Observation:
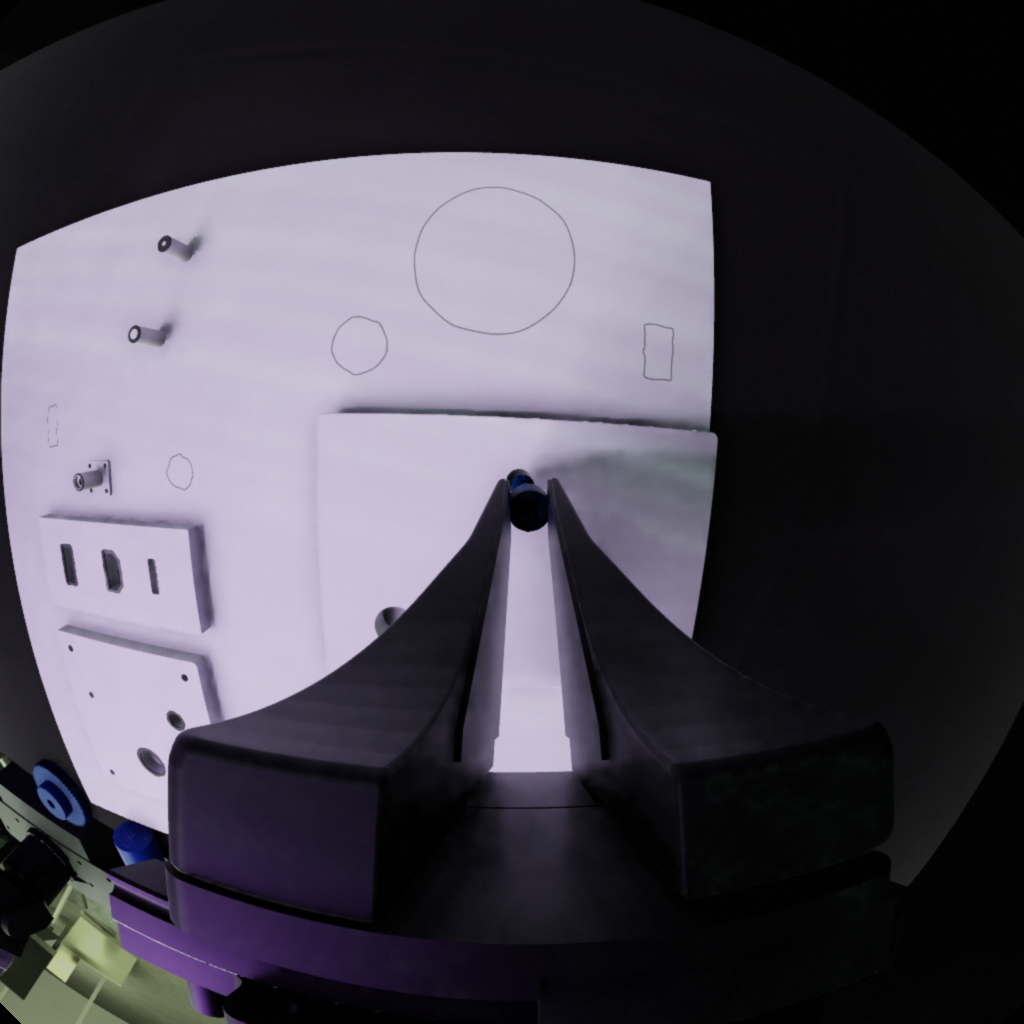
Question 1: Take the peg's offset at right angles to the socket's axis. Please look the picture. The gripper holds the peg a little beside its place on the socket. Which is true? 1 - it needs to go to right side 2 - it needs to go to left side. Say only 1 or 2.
2

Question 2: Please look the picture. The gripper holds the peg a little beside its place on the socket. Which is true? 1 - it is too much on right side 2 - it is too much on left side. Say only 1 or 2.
1

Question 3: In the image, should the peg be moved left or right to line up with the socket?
Left

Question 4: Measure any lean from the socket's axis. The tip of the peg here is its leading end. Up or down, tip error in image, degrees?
Up 8°

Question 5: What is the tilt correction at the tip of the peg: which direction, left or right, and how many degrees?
Right, 2°
